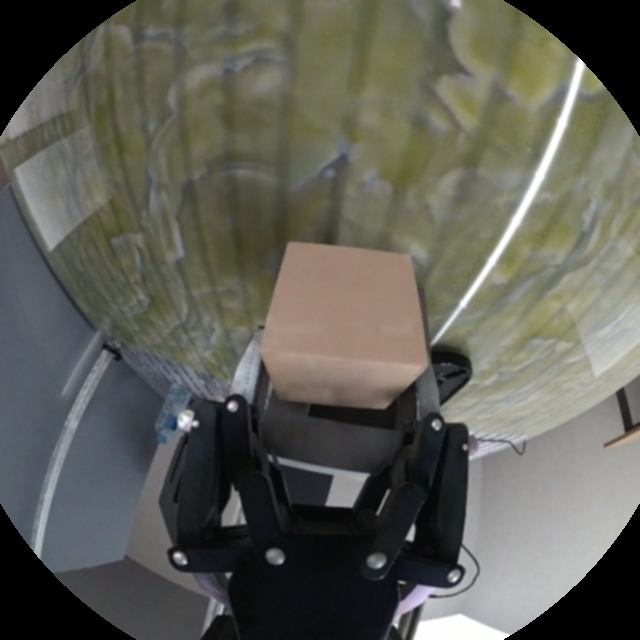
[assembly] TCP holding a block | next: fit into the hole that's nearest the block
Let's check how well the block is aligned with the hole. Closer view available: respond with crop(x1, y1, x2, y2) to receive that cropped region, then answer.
crop(190, 210, 470, 490)
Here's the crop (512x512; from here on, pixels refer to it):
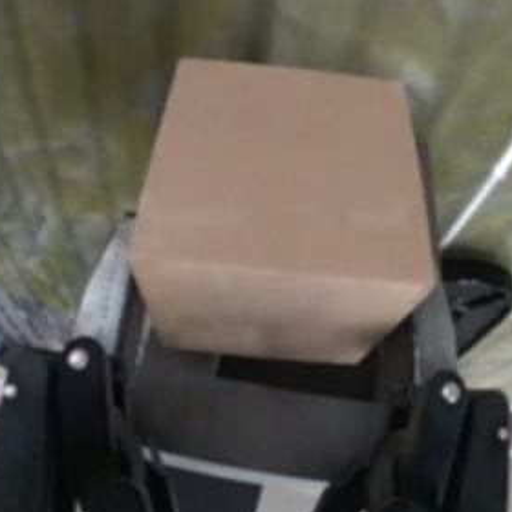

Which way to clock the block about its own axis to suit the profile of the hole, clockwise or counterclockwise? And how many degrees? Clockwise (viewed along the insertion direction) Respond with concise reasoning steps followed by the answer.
Across its leading end, its midline runs from [175, 260] to [356, 278]
Matched to the hole, that would run from [177, 252] to [355, 287]
So it's rolled about 6° counterclockwise
Answer: 6 deg clockwise

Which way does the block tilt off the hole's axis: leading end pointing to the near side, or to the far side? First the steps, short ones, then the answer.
If it were straight, the block would be seen about 31° from end-on
It's seen about 26° from end-on
Its back end leans 31 - 26 = 5° to the near side, so its leading end points to the far side
Answer: far side

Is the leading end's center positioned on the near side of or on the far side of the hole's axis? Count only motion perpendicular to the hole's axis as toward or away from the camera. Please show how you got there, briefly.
Leading end at [266, 270], hole at [322, 305]
Gap along the axis ≈ 4.4 mm
Pushed straight in, it lands at [265, 277]
Its miss has a component of 9.4 px to the far side
Scale that way ≈ 2.61 px/mm
Offset = 9.4 / 2.61 = 3.6 mm
Answer: far side

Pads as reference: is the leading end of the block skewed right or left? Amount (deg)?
1 deg right

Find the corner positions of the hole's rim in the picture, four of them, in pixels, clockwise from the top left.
[246, 216], [409, 246], [407, 406], [209, 374]

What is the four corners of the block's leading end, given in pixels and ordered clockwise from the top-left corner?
[189, 188], [353, 205], [356, 365], [160, 346]

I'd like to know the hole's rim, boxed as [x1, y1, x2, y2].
[209, 216, 409, 406]

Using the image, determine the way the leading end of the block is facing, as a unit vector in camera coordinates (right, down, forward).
[-0.04, 0.56, 0.83]

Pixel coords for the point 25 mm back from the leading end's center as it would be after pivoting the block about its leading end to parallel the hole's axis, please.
[275, 227]
